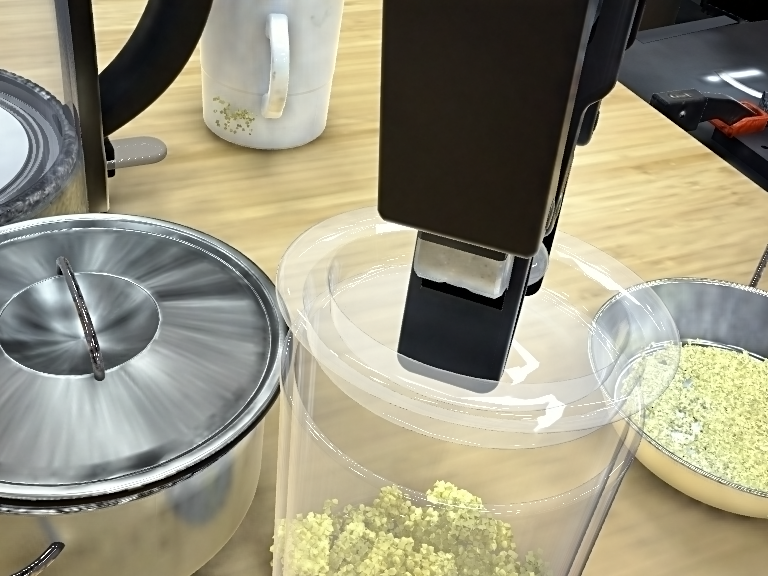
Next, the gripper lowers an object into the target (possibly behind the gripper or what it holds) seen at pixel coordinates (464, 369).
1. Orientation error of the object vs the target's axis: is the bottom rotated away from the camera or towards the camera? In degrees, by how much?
Towards, 7°
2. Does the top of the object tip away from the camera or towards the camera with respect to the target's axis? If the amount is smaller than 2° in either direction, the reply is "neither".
Away
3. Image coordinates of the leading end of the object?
(467, 348)
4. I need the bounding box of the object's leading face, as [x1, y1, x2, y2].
[306, 268, 627, 453]
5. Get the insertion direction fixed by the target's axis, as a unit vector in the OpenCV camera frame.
[-0.12, 0.79, 0.60]
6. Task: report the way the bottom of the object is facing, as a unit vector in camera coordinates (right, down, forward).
[-0.15, 0.86, 0.49]
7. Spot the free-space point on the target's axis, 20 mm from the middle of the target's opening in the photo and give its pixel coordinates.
(479, 303)
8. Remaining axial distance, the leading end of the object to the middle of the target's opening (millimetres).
6.4 mm
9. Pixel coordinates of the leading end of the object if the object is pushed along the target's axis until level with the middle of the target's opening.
(462, 368)
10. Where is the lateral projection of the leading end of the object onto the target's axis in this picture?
(468, 348)
